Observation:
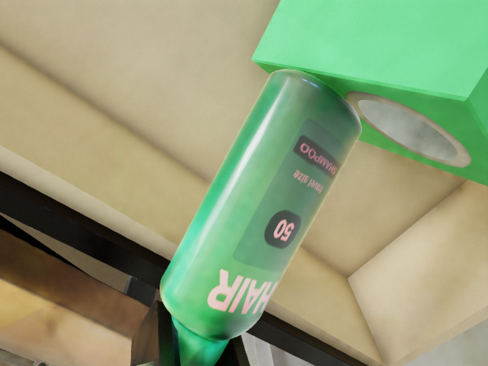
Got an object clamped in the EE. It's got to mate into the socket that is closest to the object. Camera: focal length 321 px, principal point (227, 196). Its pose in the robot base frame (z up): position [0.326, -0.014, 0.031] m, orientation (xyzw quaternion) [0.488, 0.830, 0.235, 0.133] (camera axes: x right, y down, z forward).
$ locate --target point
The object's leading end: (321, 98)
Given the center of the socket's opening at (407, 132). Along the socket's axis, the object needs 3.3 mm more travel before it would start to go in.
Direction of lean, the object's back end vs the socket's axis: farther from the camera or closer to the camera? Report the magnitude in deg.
5 degrees closer
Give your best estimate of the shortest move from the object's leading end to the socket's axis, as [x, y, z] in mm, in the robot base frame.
[-2.2, 29.3, 7.0]
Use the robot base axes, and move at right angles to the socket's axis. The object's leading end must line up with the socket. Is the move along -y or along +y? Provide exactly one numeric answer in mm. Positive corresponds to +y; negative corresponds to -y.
29.3
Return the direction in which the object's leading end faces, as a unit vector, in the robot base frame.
[-0.92, 0.02, -0.38]
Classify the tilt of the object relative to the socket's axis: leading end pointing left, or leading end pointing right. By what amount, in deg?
2 degrees left
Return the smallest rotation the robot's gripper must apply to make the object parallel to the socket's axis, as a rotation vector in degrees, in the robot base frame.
[0, 5, 1]
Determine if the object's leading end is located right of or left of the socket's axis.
left
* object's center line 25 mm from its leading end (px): (284, 166)
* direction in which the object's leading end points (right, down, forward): [0.47, -0.88, -0.09]
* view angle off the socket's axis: 77 degrees
